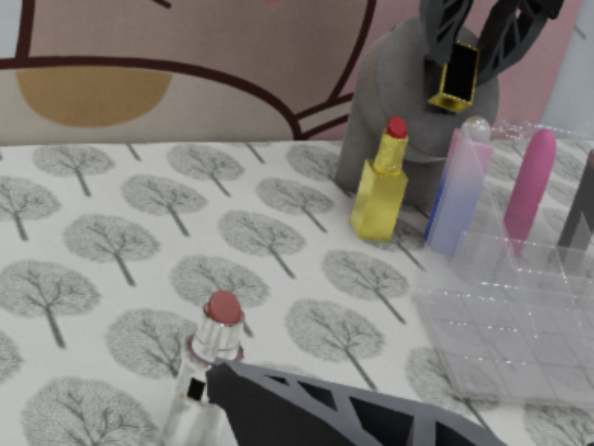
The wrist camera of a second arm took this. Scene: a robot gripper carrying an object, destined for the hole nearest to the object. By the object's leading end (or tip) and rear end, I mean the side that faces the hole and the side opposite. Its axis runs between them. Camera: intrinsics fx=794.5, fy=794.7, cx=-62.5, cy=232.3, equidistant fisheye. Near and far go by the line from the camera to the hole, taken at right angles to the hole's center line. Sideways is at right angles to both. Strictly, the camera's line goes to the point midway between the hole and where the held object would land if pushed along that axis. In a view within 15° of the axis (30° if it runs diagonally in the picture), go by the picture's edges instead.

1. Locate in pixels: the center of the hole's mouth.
(440, 84)
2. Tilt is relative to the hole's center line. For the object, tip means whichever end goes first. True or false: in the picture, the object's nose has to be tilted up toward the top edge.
True
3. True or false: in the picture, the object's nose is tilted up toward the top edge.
False
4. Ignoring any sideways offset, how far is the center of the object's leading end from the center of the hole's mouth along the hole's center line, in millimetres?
12.1 mm
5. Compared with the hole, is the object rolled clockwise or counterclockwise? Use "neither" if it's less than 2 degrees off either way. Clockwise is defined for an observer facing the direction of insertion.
Clockwise
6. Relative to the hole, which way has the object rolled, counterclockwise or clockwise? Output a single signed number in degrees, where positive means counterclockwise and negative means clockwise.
-12
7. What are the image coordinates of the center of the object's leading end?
(447, 80)
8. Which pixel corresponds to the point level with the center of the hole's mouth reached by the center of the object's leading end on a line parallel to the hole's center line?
(439, 84)
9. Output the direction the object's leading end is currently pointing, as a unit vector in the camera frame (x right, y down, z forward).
[0.24, 0.09, 0.97]
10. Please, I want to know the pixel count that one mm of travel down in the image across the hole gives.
1.7
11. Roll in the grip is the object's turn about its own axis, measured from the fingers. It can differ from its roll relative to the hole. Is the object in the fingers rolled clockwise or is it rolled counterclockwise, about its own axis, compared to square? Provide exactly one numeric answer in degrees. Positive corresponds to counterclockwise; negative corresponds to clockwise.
2
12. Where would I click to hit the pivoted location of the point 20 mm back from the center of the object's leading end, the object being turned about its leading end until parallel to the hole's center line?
(462, 74)
